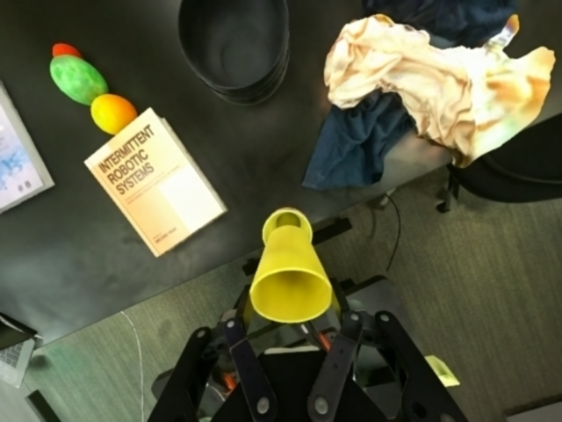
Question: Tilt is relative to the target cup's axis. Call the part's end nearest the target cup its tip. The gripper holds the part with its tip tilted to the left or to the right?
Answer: The tip is tilted to the left.

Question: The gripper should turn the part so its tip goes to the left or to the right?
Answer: So the tip goes to the right.

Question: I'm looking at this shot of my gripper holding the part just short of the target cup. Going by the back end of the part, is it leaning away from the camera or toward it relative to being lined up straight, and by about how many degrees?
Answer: Away from the camera, 21°

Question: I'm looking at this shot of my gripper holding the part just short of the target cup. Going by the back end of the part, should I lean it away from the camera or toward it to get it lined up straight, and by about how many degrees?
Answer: Toward the camera, 21°

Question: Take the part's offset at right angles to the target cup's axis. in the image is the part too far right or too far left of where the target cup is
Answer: too far right

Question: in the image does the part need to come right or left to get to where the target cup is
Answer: left
